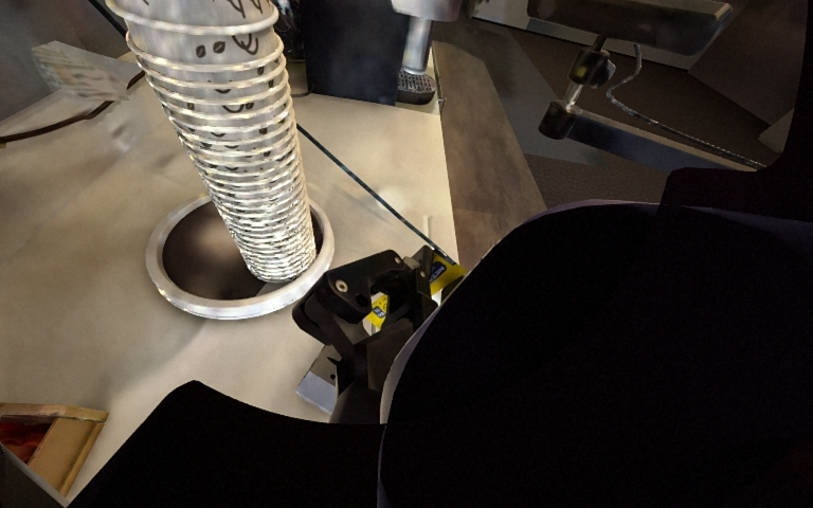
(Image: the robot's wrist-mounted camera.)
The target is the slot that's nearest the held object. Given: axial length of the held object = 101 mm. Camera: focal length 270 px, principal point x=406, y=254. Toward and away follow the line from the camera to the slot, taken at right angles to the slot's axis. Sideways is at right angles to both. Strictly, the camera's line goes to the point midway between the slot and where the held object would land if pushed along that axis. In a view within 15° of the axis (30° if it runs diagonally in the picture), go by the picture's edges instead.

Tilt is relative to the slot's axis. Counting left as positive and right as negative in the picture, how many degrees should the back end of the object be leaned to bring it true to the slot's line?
9°

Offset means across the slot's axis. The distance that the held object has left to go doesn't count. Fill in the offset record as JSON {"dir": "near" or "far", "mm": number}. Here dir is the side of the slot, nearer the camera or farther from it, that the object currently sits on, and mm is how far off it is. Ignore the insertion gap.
{"dir": "far", "mm": 2.0}

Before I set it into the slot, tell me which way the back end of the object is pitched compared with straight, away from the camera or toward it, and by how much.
Toward the camera by 2°

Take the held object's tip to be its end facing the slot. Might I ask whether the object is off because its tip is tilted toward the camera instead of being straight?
No
